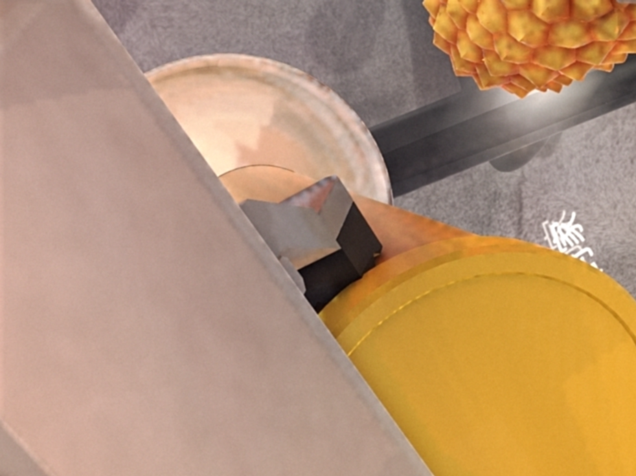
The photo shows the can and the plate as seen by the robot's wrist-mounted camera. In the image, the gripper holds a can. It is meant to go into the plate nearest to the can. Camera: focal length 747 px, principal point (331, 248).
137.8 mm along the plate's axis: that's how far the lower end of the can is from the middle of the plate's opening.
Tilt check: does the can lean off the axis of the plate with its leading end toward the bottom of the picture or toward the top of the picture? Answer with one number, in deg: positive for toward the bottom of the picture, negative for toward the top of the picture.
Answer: -0.1
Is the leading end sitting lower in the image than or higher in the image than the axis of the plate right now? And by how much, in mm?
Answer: Higher, 11.0 mm
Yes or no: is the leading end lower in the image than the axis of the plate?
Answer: No
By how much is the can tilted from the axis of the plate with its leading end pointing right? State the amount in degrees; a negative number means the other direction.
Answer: -0.3
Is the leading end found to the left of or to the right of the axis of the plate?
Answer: Left
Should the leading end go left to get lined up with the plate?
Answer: No
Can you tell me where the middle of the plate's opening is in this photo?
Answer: (233, 225)
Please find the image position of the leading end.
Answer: (259, 247)
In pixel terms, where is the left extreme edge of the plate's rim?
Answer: (58, 232)
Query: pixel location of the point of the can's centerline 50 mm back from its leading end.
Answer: (286, 272)
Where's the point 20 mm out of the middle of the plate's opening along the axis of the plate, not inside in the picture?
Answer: (238, 230)
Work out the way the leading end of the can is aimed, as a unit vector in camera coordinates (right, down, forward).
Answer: [-0.27, -0.17, 0.95]
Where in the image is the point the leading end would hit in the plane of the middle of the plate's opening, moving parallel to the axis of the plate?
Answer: (218, 207)
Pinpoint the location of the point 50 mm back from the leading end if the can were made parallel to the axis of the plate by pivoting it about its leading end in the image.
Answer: (285, 272)
